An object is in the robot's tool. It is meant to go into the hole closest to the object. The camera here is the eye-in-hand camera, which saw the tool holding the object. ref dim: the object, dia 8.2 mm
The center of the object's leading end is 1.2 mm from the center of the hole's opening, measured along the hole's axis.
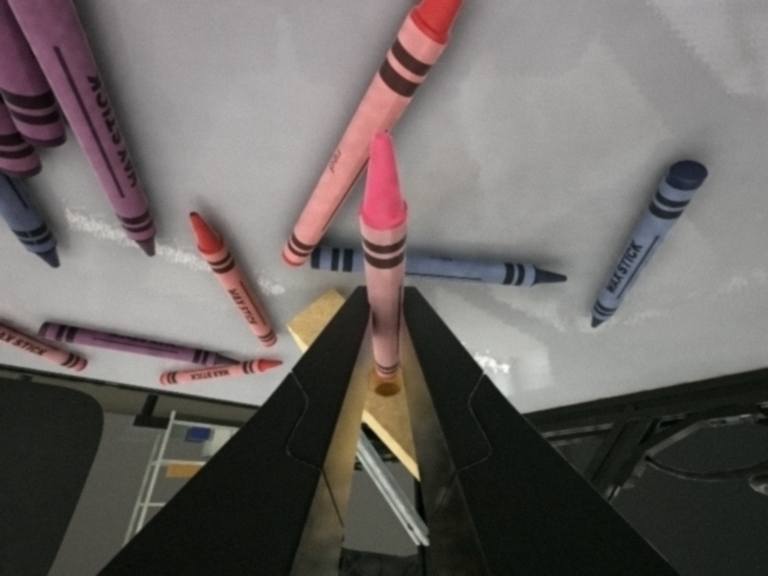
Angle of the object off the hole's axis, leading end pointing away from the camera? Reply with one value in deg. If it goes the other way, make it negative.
-0.7
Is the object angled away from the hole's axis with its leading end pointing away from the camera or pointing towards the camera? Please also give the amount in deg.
0.7° towards
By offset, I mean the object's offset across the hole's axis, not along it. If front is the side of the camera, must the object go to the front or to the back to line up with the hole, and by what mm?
To the front, 3.0 mm.
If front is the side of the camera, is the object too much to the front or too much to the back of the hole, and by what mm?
Too much to the back, 3.0 mm.
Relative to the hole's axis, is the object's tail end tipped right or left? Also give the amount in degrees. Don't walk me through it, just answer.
0.8° right
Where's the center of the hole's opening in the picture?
(386, 378)
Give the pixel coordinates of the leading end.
(387, 369)
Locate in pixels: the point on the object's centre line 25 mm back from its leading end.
(386, 340)
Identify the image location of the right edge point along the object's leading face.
(398, 368)
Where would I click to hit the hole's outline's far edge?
(385, 361)
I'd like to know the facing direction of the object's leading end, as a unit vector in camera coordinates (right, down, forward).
[0.02, 0.53, 0.85]
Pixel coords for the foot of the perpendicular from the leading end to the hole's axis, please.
(386, 377)
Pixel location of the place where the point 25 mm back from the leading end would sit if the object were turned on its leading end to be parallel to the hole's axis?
(385, 341)
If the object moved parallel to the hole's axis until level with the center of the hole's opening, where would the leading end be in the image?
(387, 370)
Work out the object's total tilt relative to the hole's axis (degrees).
1.0
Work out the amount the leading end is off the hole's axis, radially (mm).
3.1
